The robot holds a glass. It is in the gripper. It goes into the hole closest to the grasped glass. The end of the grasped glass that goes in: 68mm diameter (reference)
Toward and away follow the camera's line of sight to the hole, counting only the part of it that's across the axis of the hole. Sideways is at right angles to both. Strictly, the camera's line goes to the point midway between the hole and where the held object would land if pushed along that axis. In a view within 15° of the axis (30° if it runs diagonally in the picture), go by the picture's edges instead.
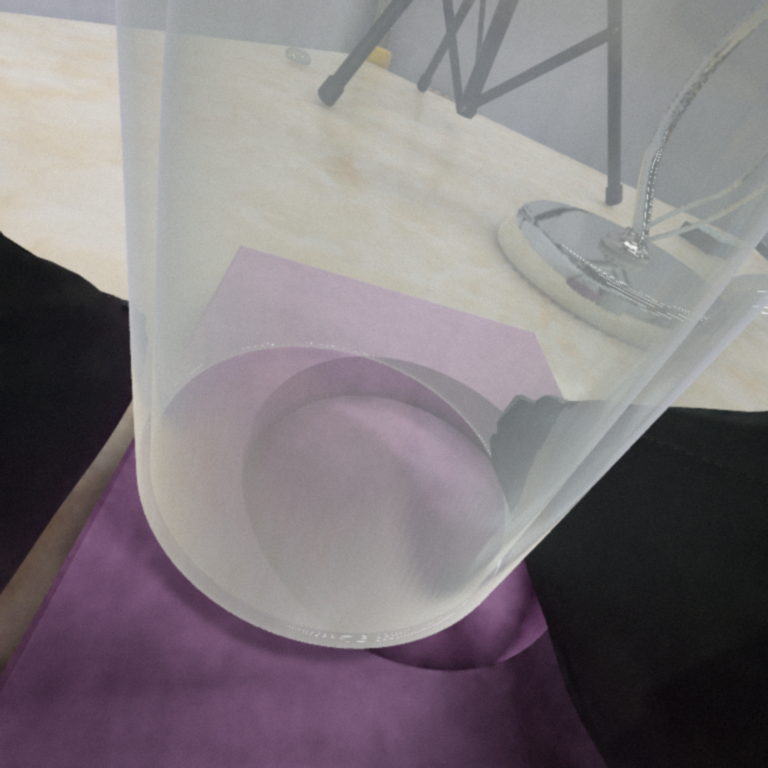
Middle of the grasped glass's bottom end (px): (345, 449)
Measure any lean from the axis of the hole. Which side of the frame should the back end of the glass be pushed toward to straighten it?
Right
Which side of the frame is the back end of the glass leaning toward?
Left
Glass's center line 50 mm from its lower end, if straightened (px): (462, 183)
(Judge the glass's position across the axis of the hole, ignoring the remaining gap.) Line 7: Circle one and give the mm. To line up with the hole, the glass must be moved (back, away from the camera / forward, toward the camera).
Back, away from the camera, 7.9 mm
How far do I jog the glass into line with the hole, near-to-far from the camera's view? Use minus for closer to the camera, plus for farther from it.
+7.9 mm
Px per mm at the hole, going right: 4.9
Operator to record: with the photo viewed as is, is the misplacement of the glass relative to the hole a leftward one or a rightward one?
Leftward
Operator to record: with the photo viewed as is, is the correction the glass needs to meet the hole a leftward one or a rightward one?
Rightward
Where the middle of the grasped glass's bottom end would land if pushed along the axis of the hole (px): (340, 461)
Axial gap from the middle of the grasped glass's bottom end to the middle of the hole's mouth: 4.0 mm
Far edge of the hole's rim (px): (459, 381)
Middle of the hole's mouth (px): (419, 471)
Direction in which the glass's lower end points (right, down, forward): [-0.31, 0.76, 0.57]
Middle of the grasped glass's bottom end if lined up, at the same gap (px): (426, 459)
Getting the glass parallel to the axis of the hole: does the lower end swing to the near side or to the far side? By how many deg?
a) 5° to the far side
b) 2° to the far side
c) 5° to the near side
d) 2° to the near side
a
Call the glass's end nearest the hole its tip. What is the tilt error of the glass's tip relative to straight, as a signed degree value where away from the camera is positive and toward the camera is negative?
-5°
